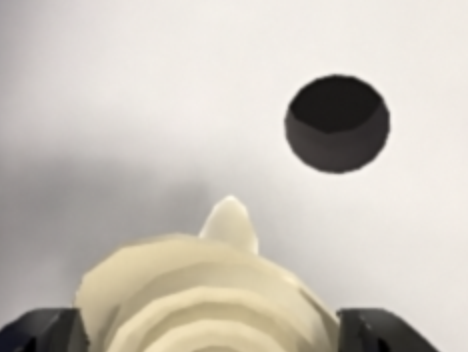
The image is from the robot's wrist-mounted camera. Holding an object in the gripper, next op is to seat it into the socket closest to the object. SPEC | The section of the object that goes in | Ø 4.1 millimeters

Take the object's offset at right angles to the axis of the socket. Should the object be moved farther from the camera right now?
No
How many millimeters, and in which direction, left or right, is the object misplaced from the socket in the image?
10 mm, left
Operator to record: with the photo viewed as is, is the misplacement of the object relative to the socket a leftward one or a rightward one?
Leftward
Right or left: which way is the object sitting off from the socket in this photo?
left
